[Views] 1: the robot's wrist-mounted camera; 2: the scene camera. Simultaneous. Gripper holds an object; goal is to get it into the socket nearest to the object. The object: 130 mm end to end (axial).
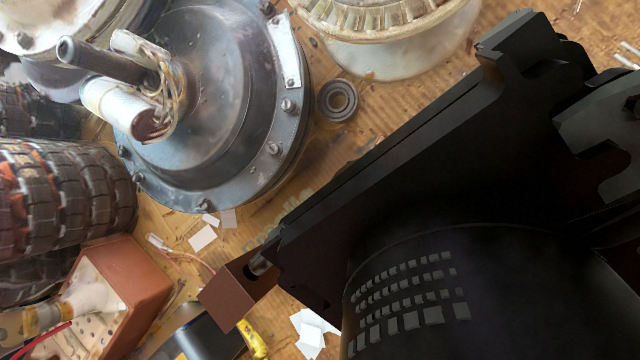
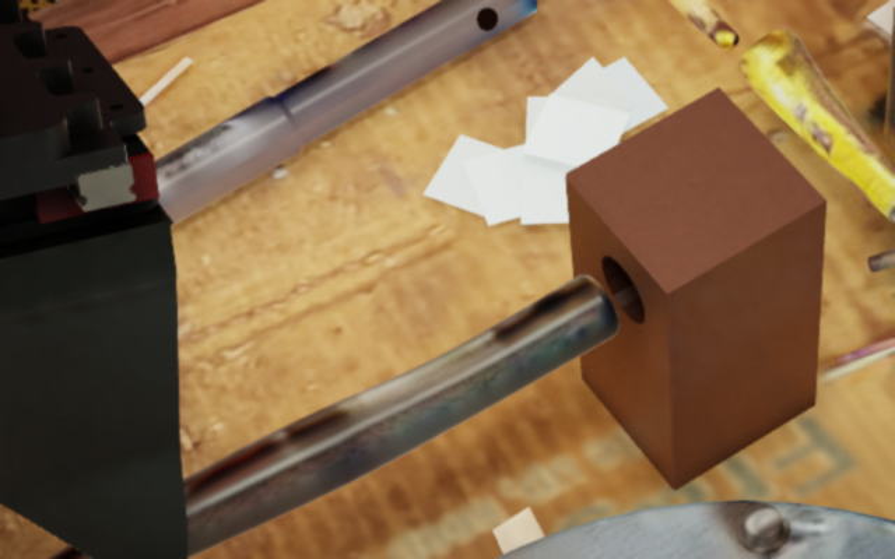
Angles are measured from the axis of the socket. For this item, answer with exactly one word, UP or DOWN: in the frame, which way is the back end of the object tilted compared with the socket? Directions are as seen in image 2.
UP
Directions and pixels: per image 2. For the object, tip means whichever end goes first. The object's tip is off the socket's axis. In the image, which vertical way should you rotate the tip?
Up
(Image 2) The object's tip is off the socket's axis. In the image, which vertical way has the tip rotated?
Down
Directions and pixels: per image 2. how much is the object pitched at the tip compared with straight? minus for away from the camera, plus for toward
+3°
